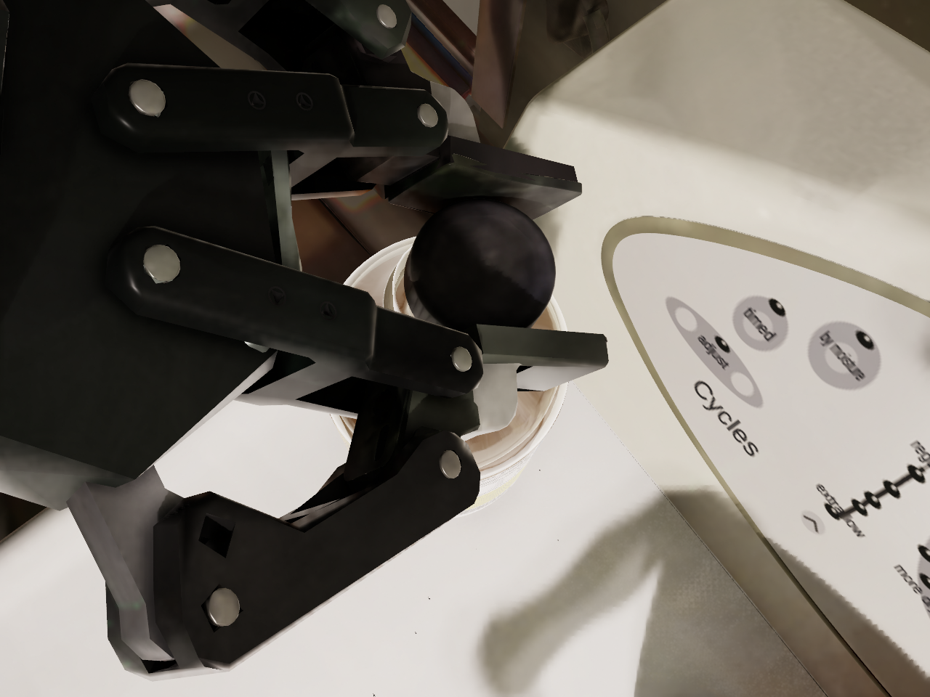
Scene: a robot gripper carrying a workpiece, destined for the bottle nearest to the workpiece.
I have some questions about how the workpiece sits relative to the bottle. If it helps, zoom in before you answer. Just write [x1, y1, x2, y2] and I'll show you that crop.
[300, 150, 620, 470]
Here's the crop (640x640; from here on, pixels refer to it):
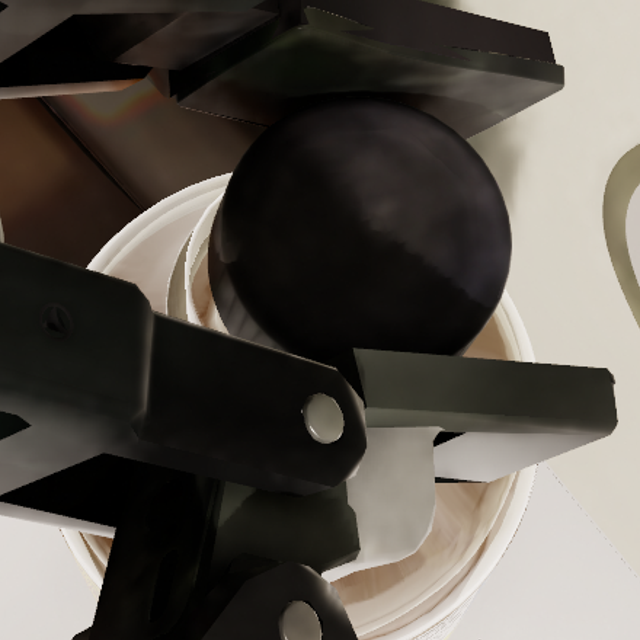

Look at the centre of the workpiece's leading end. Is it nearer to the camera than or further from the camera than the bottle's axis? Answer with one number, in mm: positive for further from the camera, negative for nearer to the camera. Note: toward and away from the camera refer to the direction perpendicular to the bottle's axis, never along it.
-1

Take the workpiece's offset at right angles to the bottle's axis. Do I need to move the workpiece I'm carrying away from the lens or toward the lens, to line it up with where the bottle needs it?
I need to move it away from the lens.

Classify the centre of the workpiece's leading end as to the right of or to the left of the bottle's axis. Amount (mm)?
5 mm right

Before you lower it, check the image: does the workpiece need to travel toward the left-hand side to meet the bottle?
Yes

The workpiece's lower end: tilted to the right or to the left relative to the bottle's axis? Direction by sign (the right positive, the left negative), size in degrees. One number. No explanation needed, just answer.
-7

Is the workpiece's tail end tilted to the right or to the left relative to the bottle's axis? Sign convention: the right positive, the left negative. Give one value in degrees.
7

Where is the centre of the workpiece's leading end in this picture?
(350, 266)

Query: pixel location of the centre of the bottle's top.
(298, 268)

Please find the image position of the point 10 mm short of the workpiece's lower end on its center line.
(367, 235)

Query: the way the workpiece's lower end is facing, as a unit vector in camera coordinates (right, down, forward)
[-0.16, 0.24, 0.96]

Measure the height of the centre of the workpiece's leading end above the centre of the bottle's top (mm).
6

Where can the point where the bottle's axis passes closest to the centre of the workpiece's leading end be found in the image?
(299, 251)

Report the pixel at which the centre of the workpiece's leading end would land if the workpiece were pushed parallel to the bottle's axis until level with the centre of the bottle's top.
(347, 282)
